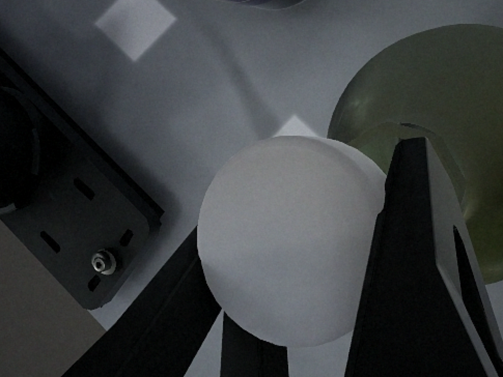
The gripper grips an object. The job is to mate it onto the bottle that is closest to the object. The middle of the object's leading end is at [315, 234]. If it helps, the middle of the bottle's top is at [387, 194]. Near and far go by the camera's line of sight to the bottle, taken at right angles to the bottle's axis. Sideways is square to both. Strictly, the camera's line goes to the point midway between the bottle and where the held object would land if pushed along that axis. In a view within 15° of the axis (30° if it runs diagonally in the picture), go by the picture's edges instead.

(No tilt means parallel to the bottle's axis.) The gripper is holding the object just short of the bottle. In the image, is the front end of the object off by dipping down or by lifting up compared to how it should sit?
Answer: down

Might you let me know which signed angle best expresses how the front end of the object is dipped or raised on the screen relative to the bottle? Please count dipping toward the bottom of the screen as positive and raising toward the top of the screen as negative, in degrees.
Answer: +6°

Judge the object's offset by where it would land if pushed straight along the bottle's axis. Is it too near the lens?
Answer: No
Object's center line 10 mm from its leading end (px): [288, 242]
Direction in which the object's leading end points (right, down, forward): [0.42, -0.05, 0.91]
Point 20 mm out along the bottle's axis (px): [355, 214]
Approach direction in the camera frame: [0.39, -0.15, 0.91]
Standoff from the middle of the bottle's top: 20.2 mm
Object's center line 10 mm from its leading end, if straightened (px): [291, 248]
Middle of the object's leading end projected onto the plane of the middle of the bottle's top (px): [353, 212]
